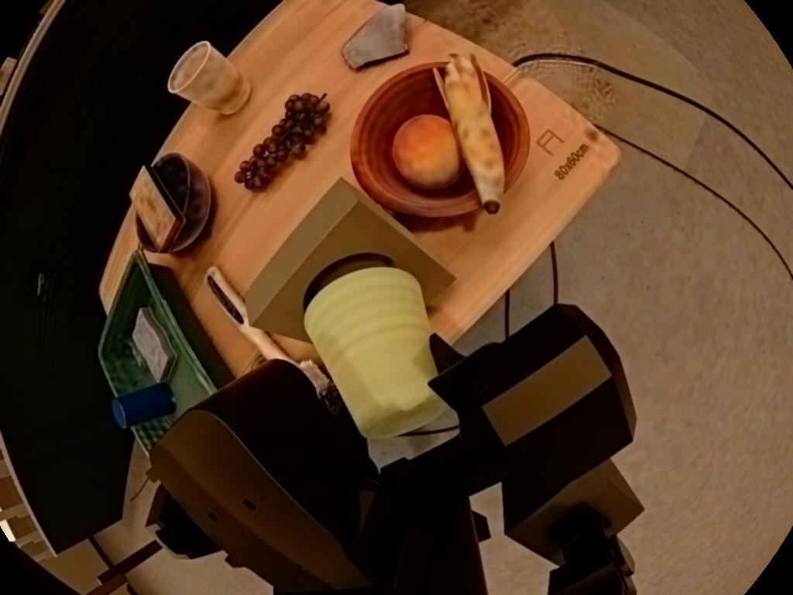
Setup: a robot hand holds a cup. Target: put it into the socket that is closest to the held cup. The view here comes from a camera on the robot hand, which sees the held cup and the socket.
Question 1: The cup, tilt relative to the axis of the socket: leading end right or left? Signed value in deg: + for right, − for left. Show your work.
Leading end at (364, 311)
50 mm back along its center line: (390, 378)
If it were straight, that would be at (396, 374)
The difference has a component of 6.9 px left
At about 1.76 px/mm, that's 6.9 / 1.76 = 3.9 mm
Its rear end leans asin(3.9 / 50) = 4° that way, so its leading end points right
=> +4
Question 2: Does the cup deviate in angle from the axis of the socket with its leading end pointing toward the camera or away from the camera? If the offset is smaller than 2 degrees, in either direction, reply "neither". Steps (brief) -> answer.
If it were straight, the cup would be seen about 53° from end-on
It's seen about 54° from end-on
Its rear end leans 54 - 53 = 1° away from the camera, so its leading end points toward the camera
=> neither
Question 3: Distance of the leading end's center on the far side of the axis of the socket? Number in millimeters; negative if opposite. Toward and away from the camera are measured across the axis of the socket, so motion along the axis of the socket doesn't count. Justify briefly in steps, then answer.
Leading end at (364, 311), socket at (354, 295)
Gap along the axis ≈ 33.8 mm
Pushed straight in, it lands at (347, 277)
Its miss has a component of 18.5 px toward the camera
Scale that way ≈ 0.9 px/mm
Offset = 18.5 / 0.9 = 20.6 mm
=> -20.6
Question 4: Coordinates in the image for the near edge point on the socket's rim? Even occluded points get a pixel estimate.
(337, 260)
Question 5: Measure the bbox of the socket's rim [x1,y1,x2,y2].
[303, 252, 401, 330]
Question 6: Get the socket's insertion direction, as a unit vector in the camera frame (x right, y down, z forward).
[-0.42, -0.69, 0.59]
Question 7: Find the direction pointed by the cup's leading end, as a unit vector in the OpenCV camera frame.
[-0.35, -0.73, 0.58]
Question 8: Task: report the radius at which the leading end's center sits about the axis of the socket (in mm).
20.7 mm
